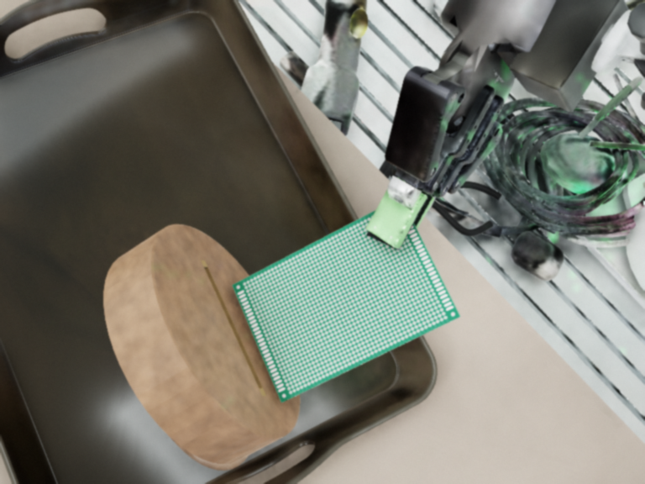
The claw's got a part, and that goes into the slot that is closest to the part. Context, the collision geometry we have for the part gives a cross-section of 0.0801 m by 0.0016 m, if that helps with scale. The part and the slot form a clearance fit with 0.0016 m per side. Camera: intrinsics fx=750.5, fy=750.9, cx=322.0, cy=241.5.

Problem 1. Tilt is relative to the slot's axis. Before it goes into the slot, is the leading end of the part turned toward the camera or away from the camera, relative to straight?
toward
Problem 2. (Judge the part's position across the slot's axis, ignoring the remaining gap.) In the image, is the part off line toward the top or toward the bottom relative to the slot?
Toward the bottom
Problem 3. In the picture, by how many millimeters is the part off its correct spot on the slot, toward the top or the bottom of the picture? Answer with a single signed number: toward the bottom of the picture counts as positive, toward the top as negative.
+16 mm
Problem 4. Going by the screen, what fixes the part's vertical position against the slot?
Bring it higher
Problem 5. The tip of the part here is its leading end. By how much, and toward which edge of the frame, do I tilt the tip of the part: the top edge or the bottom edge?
3.3° toward the bottom edge
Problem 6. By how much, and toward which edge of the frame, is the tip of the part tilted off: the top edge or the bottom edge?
3.3° toward the top edge
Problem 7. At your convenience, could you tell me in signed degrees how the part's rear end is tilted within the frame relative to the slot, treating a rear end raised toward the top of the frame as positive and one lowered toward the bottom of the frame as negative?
-3.3°
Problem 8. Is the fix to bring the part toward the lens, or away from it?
Toward the lens, 10 mm.
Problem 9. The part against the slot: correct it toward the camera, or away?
toward the camera
